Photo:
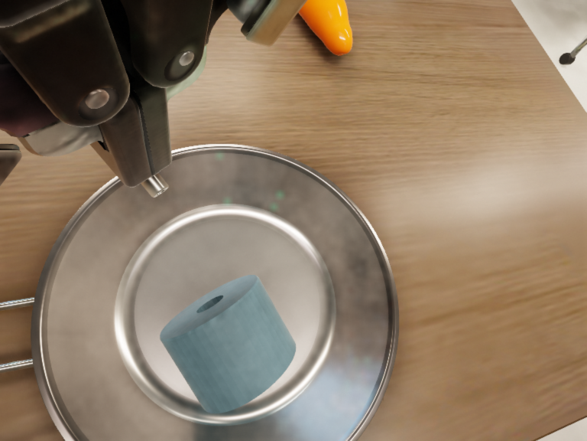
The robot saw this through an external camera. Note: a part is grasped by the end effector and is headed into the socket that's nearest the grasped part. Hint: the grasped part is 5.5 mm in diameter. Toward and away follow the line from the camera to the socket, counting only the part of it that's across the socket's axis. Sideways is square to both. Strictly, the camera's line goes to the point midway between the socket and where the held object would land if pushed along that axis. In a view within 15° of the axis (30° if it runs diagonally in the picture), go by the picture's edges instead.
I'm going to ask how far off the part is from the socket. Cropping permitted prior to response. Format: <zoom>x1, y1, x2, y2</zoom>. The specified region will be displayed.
<zoom>90, 140, 320, 370</zoom>
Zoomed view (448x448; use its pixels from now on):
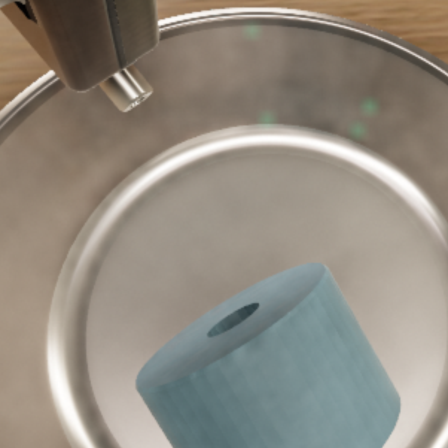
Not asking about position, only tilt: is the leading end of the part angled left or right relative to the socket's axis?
right
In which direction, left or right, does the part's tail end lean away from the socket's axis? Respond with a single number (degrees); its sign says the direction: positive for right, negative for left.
-9.0
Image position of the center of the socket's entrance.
(233, 319)
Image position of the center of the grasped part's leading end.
(138, 101)
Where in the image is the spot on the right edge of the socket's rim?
(259, 303)
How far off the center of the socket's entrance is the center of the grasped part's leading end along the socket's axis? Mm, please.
34.9 mm
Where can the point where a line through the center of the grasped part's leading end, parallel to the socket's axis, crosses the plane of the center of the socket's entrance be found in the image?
(256, 304)
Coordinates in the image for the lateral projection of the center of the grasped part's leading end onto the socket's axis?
(112, 114)
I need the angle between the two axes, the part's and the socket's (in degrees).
9.1°
